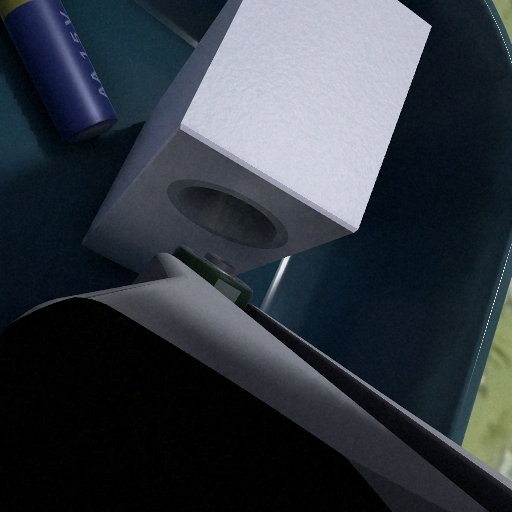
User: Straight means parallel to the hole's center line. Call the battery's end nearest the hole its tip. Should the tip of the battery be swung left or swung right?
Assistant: It should be swung left.
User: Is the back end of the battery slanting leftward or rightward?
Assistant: It slants leftward.
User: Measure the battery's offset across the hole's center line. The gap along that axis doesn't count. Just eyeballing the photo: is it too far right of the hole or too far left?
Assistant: It's too far right.
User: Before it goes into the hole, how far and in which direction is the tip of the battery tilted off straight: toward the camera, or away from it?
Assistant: 20.0° toward the camera
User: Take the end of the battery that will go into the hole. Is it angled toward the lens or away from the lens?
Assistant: Toward the lens
